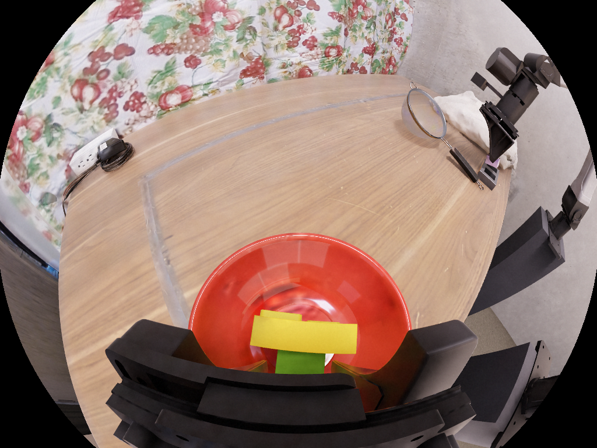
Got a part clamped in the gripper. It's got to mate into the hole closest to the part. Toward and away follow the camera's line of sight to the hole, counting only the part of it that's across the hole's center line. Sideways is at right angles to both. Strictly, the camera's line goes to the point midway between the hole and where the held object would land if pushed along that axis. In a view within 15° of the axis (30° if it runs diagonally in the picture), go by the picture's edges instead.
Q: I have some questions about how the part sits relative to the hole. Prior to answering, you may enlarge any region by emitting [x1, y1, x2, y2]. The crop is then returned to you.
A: [430, 110, 530, 210]
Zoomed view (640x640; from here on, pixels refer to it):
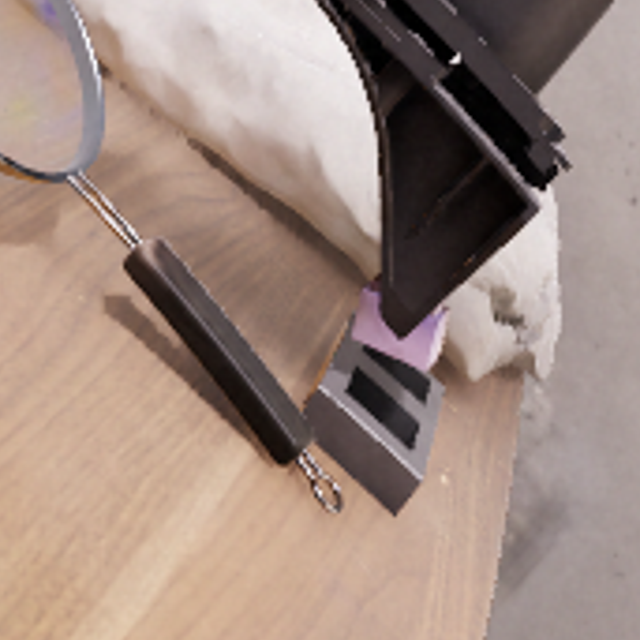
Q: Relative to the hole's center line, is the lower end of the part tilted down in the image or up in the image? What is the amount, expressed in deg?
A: down, 20 degrees
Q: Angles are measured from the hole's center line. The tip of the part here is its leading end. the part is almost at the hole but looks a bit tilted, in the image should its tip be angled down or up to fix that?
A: its tip should be angled up.
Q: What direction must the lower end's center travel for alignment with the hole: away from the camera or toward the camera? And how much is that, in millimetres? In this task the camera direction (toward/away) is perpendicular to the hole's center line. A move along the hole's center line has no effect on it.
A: Can't tell exactly from this view: somewhere between 21.0 mm toward and 2.0 mm toward. I'd look again from closer, or from another side.
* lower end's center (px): (395, 347)
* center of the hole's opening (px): (383, 407)
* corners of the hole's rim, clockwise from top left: (356, 365), (420, 423), (412, 453), (344, 391)
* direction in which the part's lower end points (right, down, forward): [0.12, 0.79, 0.60]
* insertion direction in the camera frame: [-0.04, 0.58, 0.81]
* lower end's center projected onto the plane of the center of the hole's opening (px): (369, 386)
